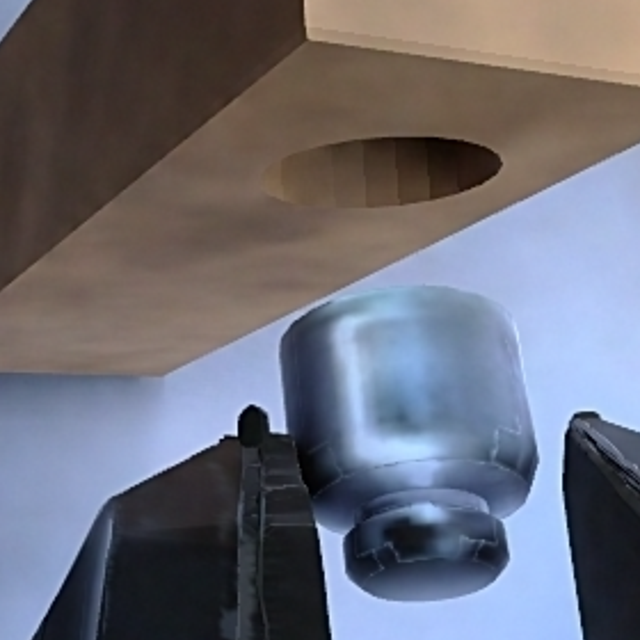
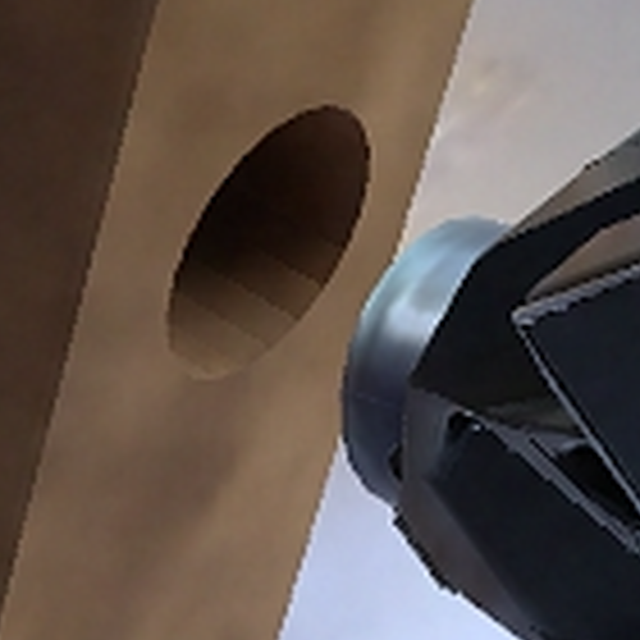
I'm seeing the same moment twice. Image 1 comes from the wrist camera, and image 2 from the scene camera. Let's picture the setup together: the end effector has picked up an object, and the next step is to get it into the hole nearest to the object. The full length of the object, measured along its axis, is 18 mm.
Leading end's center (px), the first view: (397, 340)
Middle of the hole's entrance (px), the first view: (379, 174)
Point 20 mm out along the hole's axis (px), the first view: (400, 444)
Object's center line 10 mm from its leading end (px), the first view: (413, 466)
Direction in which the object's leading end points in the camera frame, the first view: [-0.07, -0.84, 0.53]
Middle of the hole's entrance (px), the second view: (271, 243)
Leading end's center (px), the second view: (442, 361)
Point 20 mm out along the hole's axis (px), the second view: (549, 405)
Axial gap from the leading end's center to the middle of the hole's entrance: 12.1 mm
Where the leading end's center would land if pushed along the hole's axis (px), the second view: (279, 265)
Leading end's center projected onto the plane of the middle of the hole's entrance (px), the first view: (385, 183)
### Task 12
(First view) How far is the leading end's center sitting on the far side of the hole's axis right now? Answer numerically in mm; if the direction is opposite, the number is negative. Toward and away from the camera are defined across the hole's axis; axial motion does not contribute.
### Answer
2.3
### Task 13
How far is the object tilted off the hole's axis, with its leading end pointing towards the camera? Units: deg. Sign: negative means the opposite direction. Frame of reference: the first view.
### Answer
-16.6
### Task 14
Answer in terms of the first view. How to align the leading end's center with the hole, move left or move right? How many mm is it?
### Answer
0.3 mm left
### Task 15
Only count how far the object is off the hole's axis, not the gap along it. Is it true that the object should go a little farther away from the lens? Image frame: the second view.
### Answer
No
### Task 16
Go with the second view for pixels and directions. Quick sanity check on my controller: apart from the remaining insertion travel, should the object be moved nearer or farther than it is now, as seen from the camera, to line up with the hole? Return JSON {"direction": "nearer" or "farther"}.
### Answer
{"direction": "nearer"}
